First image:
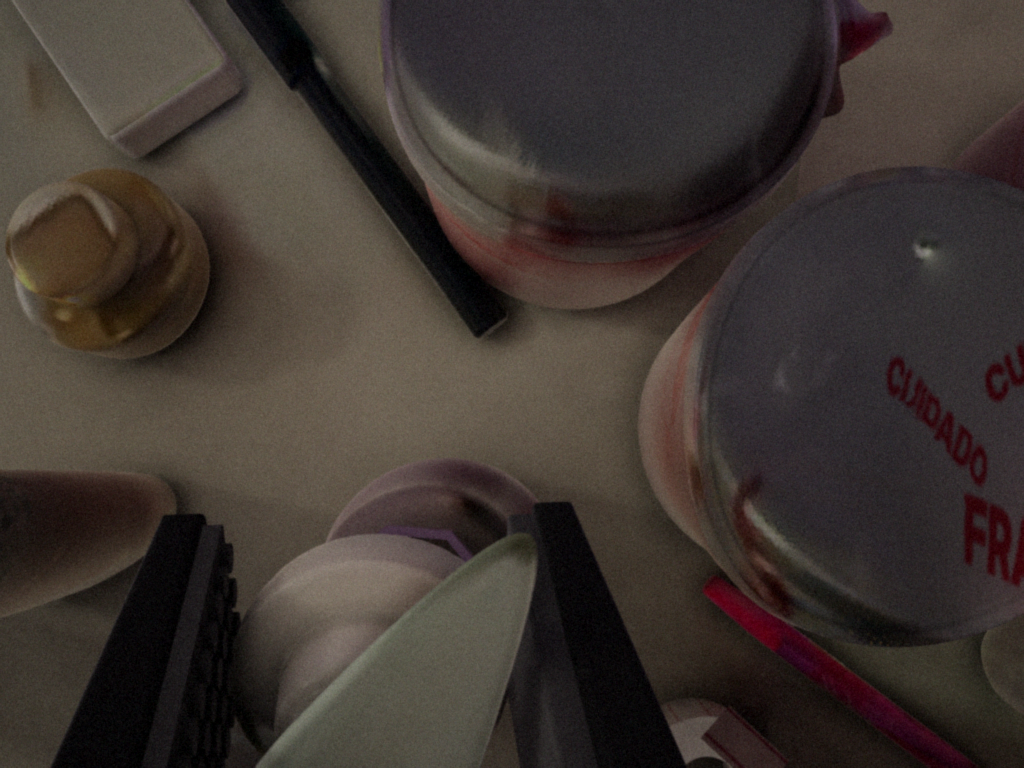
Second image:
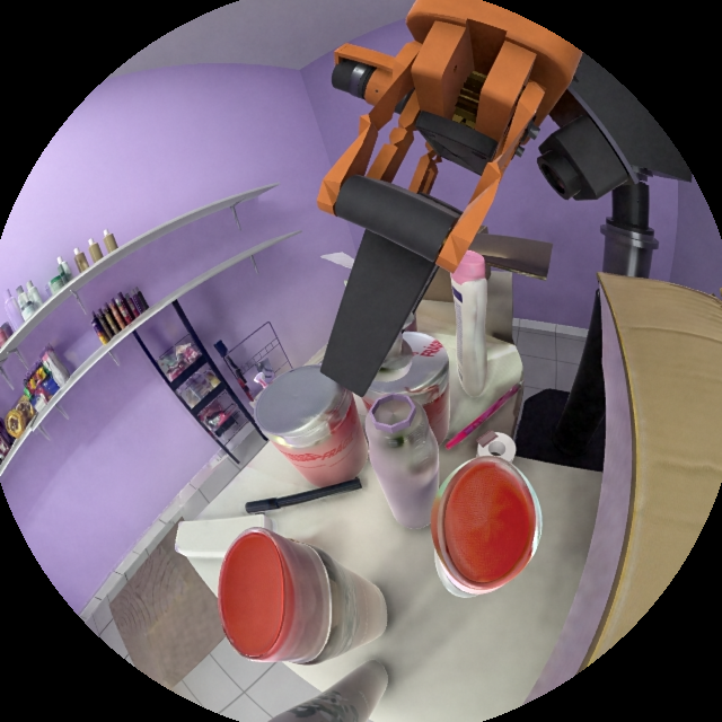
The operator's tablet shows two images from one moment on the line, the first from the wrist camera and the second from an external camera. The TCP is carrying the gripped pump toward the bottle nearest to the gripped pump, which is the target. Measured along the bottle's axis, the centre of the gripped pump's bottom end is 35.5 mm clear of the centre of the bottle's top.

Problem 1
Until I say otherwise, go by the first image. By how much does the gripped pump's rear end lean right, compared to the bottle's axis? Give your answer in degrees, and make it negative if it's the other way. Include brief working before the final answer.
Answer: Leading end at [379, 649]
20 mm back along its center line: [369, 762]
If it were straight, that would be at [351, 686]
The difference has a component of 17.2 px right
At about 10.28 px/mm, that's 17.2 / 10.28 = 1.7 mm
Its rear end leans asin(1.7 / 20) = 5° that way, so its leading end points left
Answer: 5
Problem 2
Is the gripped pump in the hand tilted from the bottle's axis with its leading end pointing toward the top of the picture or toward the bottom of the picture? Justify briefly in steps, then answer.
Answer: Leading end at [379, 649]
20 mm back along its center line: [369, 762]
If it were straight, that would be at [351, 686]
The difference has a component of 80.0 px toward the bottom of the picture
At about 10.57 px/mm, that's 80.0 / 10.57 = 7.6 mm
Its rear end leans asin(7.6 / 20) = 22° that way, so its leading end points toward the top of the picture
Answer: up
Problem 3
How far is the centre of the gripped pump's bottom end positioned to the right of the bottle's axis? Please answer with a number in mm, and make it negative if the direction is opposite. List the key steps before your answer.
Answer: Leading end at [379, 649], bottle at [411, 609]
Gap along the axis ≈ 35.5 mm
Pushed straight on, it lands at [410, 608]
Its miss has a component of 1.0 px left
Scale that way ≈ 6.48 px/mm
Offset = 1.0 / 6.48 = 0.2 mm
Answer: -0.2
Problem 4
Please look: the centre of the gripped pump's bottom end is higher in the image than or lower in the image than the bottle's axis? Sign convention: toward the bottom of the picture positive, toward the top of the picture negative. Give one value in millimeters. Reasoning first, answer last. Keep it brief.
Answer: Leading end at [379, 649], bottle at [411, 609]
Gap along the axis ≈ 35.5 mm
Pushed straight on, it lands at [410, 608]
Its miss has a component of 1.1 px toward the top of the picture
Scale that way ≈ 6.59 px/mm
Offset = 1.1 / 6.59 = 0.2 mm
Answer: -0.2
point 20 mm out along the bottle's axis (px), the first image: [396, 629]
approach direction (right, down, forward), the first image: [0.00, 0.10, 1.00]
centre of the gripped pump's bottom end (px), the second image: [378, 359]
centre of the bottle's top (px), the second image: [391, 408]
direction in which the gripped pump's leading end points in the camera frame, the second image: [-0.13, 0.75, 0.65]
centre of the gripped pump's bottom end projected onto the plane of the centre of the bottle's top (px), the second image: [391, 409]
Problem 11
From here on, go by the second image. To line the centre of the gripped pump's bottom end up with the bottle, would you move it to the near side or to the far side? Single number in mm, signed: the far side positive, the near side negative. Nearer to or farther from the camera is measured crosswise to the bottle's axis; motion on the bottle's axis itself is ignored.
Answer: 0.0
